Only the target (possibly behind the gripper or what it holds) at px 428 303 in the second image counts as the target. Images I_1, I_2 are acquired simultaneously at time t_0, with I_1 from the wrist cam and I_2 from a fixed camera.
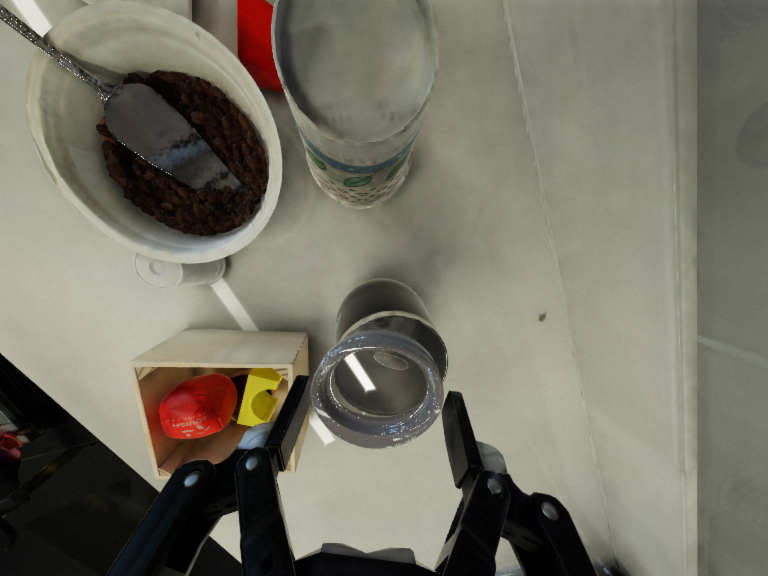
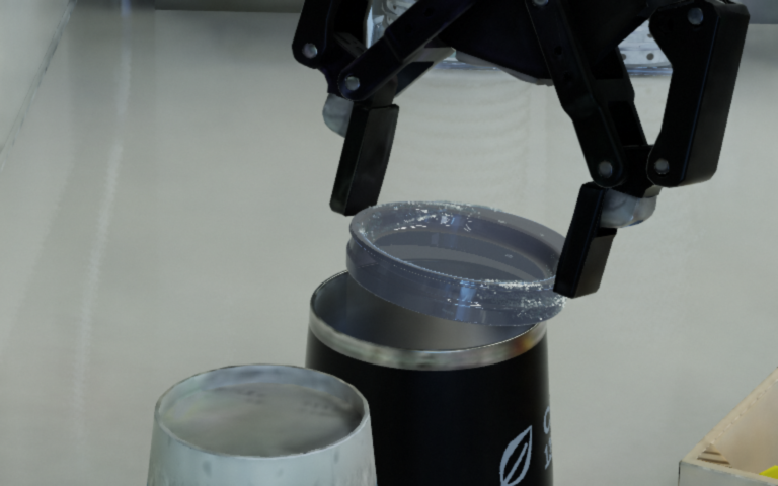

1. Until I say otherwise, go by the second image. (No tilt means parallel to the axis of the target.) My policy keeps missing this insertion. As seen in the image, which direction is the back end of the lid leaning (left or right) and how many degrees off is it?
Right, 9 degrees
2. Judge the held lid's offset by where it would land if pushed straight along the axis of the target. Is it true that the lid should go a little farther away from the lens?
Yes
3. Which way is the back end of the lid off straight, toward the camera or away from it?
Away from the camera, by 3°.
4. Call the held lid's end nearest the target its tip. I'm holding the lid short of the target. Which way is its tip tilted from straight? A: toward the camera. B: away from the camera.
A
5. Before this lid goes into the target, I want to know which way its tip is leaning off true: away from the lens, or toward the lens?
Toward the lens
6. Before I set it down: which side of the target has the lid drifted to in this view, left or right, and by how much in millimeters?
Right, 8.9 millimeters
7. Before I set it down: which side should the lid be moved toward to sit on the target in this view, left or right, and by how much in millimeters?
Left, 8.9 millimeters
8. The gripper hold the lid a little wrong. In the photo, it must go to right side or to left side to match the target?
Left side
